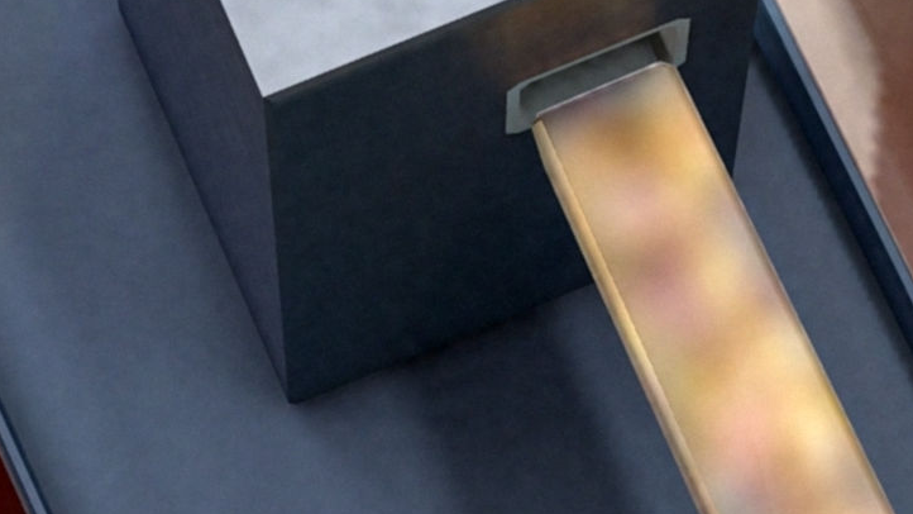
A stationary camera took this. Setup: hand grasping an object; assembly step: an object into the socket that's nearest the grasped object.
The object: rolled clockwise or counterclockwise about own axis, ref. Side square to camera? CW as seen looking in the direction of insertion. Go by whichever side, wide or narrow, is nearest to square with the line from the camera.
Clockwise
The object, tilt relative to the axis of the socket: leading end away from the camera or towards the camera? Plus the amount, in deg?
8 deg away
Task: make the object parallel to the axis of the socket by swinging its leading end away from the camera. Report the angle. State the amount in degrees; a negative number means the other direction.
-8
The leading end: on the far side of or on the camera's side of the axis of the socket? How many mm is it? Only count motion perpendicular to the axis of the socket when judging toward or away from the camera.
0 mm
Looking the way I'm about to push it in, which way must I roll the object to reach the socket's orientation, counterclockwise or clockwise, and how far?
Clockwise, 5°.
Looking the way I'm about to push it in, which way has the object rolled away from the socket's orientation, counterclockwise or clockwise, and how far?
Counterclockwise, 5°.
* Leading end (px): (605, 108)
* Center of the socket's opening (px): (597, 76)
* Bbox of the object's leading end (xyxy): [525, 50, 683, 164]
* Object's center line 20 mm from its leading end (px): (682, 276)
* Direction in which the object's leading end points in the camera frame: [-0.39, -0.83, 0.40]
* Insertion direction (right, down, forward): [-0.40, -0.88, 0.27]
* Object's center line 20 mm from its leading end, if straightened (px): (685, 285)
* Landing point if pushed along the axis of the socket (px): (591, 78)
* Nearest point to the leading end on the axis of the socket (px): (610, 106)
